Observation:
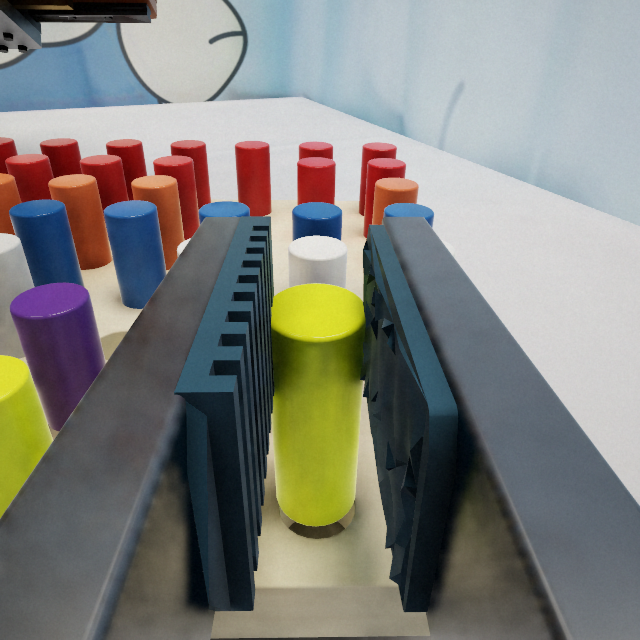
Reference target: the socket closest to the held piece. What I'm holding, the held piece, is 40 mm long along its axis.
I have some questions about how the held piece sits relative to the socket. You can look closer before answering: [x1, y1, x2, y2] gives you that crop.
[120, 210, 490, 580]
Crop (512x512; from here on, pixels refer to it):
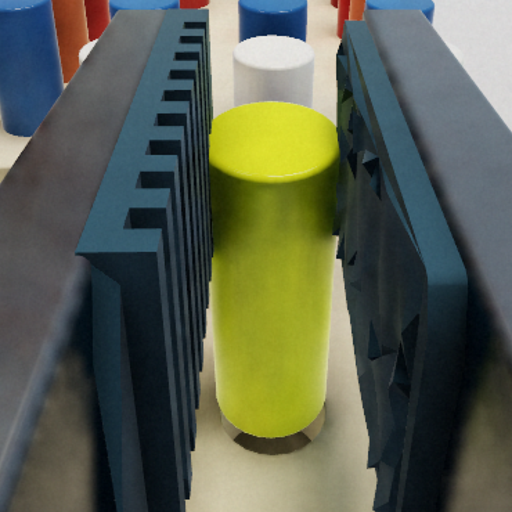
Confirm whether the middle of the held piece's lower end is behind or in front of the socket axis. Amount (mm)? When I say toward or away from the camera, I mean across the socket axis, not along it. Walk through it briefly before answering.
Bottom at (271, 391), socket at (272, 407)
Gap along the axis ≈ 2.7 mm
Pushed straight in, it lands at (270, 405)
Its miss has a component of 2.5 px away from the viewer
Scale that way ≈ 6.14 px/mm
Offset = 2.5 / 6.14 = 0.4 mm
Final answer: behind, 0.4 mm
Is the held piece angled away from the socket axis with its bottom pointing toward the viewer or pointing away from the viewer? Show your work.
If it were straight, the held piece would be seen about 40° from end-on
It's seen about 37° from end-on
Its top leans 40 - 37 = 3° toward the viewer, so its bottom points away from the viewer
Final answer: away
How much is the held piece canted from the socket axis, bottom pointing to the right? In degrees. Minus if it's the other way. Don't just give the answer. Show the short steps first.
Bottom at (271, 391)
30 mm back along its center line: (271, 214)
If it were straight, that would be at (274, 205)
The difference has a component of 3.2 px to the left
At about 9.15 px/mm, that's 3.2 / 9.15 = 0.3 mm
Its top leans asin(0.3 / 30) = 1° that way, so its bottom points to the right
Final answer: 1
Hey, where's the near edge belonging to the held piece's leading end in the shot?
(270, 440)
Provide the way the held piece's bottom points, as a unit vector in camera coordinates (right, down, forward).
[-0.01, 0.82, 0.57]
